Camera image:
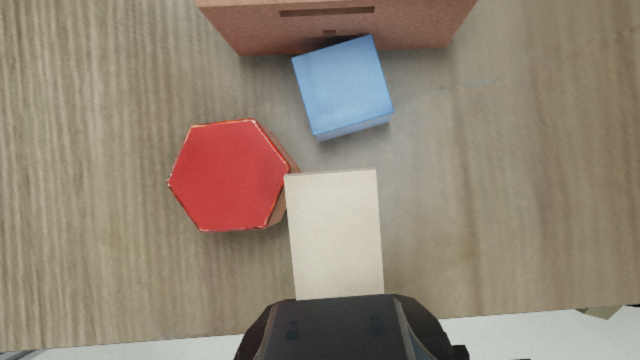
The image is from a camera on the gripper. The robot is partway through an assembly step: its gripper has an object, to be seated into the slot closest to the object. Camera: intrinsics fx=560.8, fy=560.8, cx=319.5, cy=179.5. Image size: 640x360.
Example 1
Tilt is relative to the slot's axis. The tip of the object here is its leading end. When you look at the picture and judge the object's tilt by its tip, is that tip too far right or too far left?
The tip is too far left.
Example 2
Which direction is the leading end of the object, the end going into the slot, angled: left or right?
left
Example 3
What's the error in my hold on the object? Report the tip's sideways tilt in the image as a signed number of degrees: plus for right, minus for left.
-3.3°
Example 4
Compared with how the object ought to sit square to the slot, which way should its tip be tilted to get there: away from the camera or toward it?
Away from the camera
